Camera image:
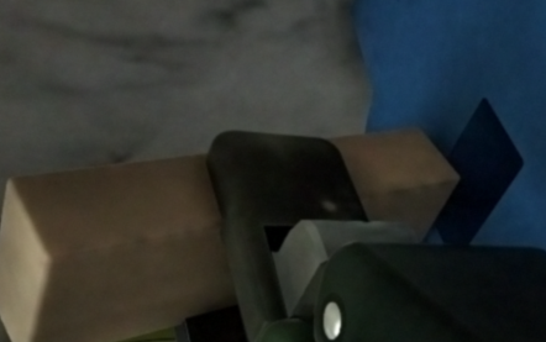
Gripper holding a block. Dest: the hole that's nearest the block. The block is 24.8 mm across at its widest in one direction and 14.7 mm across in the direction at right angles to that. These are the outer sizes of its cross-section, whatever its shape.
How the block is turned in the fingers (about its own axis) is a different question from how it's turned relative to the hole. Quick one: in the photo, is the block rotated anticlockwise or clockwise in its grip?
It's rotated anticlockwise in its grip.

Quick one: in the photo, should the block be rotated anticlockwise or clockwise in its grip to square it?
It should be rotated clockwise in its grip.
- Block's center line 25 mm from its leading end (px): (312, 216)

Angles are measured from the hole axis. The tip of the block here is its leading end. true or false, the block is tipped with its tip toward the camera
false

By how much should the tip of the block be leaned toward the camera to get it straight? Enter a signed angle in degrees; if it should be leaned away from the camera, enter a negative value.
10.5°
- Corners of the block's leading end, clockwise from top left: (419, 124), (463, 177), (410, 263), (371, 212)
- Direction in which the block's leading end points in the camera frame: [0.71, -0.16, 0.68]
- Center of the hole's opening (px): (469, 182)
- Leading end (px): (414, 196)

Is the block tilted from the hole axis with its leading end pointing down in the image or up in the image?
Up
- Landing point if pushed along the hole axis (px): (426, 196)

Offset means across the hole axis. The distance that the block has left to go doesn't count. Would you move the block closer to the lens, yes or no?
Yes

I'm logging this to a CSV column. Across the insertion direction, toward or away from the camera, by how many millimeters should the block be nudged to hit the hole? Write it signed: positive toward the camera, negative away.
14.4
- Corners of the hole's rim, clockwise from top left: (484, 95), (525, 163), (454, 265), (422, 198)
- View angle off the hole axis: 53.9°
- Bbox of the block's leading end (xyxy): [371, 124, 463, 263]
